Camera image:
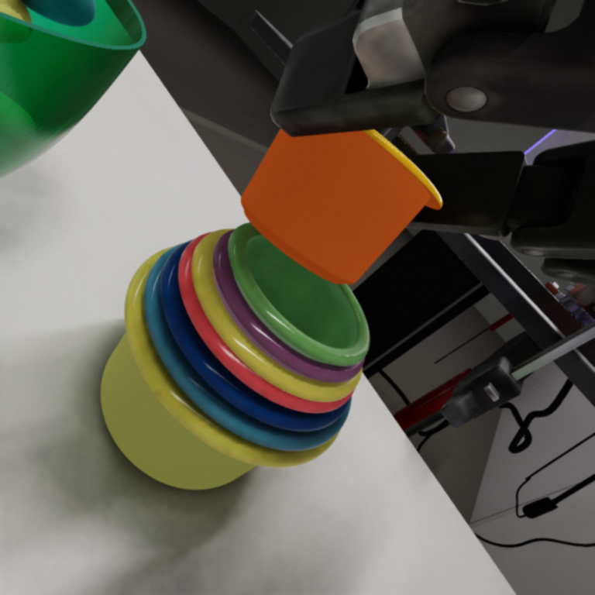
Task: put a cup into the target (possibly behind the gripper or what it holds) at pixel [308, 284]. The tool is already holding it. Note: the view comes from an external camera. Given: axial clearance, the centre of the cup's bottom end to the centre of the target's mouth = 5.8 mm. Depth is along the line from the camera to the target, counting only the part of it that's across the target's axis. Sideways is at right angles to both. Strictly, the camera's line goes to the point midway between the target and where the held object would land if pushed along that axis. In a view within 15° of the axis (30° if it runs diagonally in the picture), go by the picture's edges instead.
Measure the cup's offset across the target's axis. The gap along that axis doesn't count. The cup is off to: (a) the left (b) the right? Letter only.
a
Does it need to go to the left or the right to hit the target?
right
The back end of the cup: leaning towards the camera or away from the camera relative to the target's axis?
away
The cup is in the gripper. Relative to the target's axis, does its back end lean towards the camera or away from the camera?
away
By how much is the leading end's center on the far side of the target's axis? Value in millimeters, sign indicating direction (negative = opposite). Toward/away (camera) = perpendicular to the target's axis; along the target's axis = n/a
+1.1
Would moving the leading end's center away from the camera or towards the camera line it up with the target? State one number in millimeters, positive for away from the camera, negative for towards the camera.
-1.1
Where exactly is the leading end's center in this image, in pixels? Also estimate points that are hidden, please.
[295, 245]
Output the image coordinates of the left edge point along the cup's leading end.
[242, 205]
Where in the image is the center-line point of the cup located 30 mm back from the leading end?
[358, 158]
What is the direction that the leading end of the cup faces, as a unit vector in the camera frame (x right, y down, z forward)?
[-0.58, 0.76, 0.29]
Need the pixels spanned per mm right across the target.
3.2
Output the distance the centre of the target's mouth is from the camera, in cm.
10.9 cm
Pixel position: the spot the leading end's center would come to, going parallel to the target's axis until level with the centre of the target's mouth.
[283, 258]
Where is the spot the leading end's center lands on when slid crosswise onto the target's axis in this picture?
[321, 272]
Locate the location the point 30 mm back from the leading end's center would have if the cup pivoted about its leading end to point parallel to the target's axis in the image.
[368, 167]
